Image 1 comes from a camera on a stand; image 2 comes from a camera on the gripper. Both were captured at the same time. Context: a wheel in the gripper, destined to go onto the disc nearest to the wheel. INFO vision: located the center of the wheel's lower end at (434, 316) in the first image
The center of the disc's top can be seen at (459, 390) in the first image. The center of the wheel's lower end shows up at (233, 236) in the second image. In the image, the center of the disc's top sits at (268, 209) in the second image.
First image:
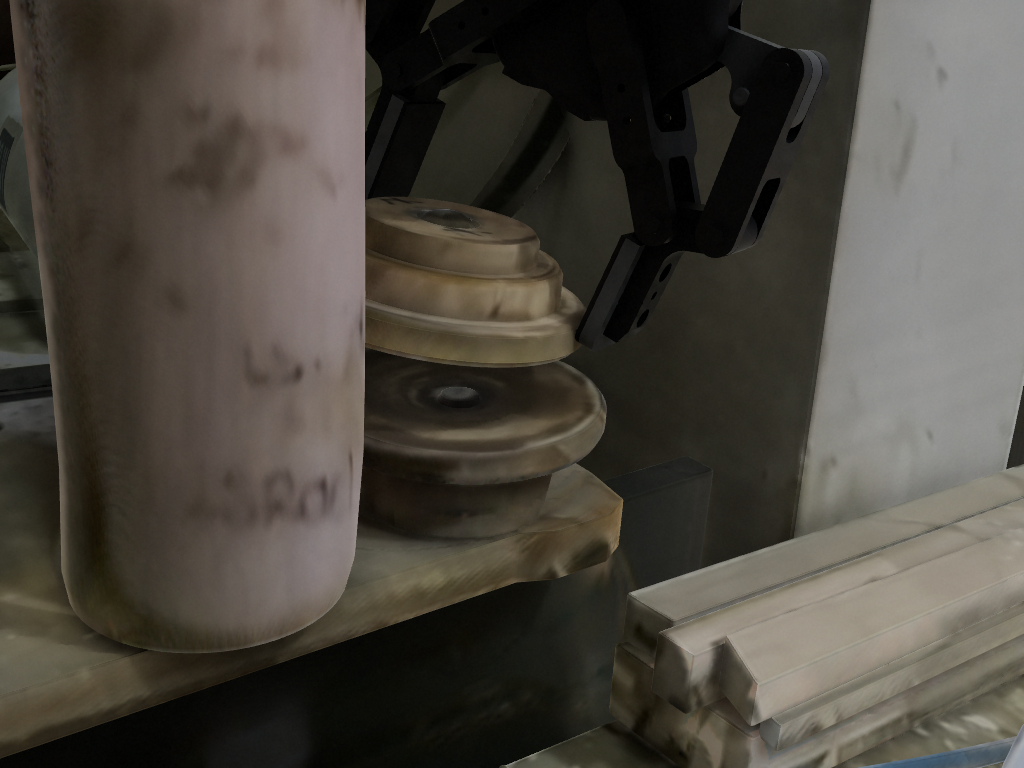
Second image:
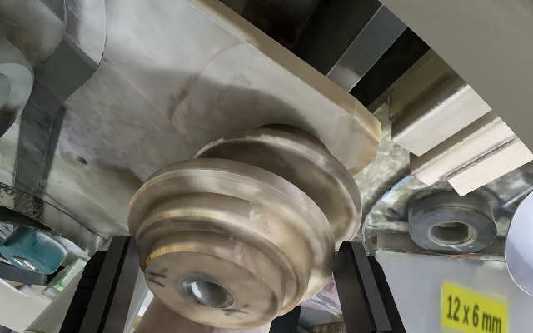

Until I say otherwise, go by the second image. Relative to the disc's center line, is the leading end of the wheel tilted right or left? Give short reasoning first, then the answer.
Leading end at (233, 236)
30 mm back along its center line: (213, 292)
If it were straight, that would be at (208, 294)
The difference has a component of 3.9 px right
At about 2.41 px/mm, that's 3.9 / 2.41 = 1.6 mm
Its rear end leans asin(1.6 / 30) = 3° that way, so its leading end points left
Final answer: left
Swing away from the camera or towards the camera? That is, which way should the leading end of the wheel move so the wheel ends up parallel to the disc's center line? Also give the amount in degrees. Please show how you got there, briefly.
If it were straight, the wheel would be seen about 59° from end-on
It's seen about 53° from end-on
Its rear end leans 59 - 53 = 6° towards the camera, so its leading end points away from the camera
Final answer: 6° towards
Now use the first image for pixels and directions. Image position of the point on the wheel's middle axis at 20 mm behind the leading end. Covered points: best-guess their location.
(444, 256)
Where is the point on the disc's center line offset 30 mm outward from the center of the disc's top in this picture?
(464, 301)
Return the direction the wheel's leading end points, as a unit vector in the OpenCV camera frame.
[-0.17, 0.93, 0.32]
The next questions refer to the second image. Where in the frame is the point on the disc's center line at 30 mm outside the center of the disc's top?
(251, 258)
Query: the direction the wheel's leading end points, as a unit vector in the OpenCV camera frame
[0.19, -0.61, 0.77]
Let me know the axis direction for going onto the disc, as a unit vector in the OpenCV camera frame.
[0.27, -0.66, 0.70]
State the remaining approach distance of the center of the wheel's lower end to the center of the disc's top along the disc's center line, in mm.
22.3 mm
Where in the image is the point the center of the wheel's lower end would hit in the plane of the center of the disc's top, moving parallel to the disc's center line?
(247, 202)
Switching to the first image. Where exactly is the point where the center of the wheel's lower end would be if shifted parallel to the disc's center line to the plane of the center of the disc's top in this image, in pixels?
(431, 381)
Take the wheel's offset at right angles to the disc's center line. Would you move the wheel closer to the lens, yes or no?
Yes
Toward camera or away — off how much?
7.0 mm away from the camera.
